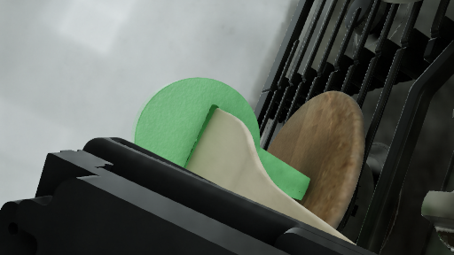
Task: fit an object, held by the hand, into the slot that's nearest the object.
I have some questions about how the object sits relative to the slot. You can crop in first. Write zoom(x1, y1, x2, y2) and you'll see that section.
zoom(140, 80, 310, 250)
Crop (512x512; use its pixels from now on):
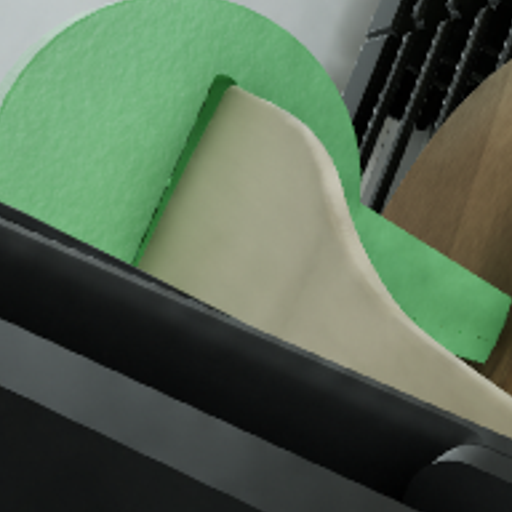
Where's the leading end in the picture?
[180, 187]
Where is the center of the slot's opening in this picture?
[178, 187]
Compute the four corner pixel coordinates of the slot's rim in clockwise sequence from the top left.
[217, 70], [238, 81], [139, 304], [117, 294]
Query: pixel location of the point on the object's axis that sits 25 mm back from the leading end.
[206, 211]
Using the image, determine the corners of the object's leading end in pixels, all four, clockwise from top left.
[222, 89], [232, 94], [138, 284], [127, 279]
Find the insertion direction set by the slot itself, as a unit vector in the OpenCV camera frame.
[-0.27, -0.05, 0.96]
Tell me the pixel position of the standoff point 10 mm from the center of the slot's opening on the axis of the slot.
[187, 190]
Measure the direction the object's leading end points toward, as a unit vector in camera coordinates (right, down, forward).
[-0.31, -0.21, 0.93]
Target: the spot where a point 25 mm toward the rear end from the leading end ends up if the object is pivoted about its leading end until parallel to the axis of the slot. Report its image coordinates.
[202, 195]
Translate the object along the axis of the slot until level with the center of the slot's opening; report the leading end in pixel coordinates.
[176, 186]
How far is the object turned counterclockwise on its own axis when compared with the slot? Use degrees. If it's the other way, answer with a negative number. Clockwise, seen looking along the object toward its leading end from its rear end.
-0.5
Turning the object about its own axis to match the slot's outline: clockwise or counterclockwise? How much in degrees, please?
0.5 degrees counterclockwise
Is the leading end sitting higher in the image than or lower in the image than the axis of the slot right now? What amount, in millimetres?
0.3 mm higher
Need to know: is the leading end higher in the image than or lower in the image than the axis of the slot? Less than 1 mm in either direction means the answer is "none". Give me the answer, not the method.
none
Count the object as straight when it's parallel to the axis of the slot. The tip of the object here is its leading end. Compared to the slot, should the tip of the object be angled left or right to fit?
Right.
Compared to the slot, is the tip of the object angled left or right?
Left.
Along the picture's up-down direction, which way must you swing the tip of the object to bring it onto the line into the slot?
Downward
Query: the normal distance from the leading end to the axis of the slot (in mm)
0.6
